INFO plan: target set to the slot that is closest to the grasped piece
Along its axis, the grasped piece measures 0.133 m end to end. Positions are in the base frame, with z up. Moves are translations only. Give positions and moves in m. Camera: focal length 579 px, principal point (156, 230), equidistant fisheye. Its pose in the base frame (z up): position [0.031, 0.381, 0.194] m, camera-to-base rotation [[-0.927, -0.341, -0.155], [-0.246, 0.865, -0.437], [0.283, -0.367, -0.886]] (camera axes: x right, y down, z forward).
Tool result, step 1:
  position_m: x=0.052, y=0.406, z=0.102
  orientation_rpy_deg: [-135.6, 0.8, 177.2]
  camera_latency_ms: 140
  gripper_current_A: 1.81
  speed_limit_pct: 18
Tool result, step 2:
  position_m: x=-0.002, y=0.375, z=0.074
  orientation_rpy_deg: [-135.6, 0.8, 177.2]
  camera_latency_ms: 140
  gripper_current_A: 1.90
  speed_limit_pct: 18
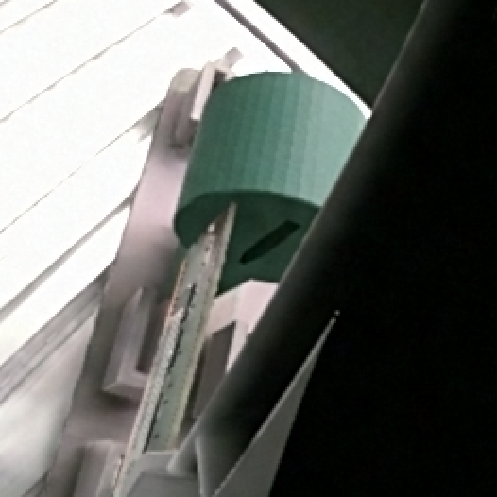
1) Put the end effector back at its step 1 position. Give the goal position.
x=0.052, y=0.406, z=0.102
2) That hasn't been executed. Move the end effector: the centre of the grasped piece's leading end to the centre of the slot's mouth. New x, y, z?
x=-0.019, y=0.373, z=0.073
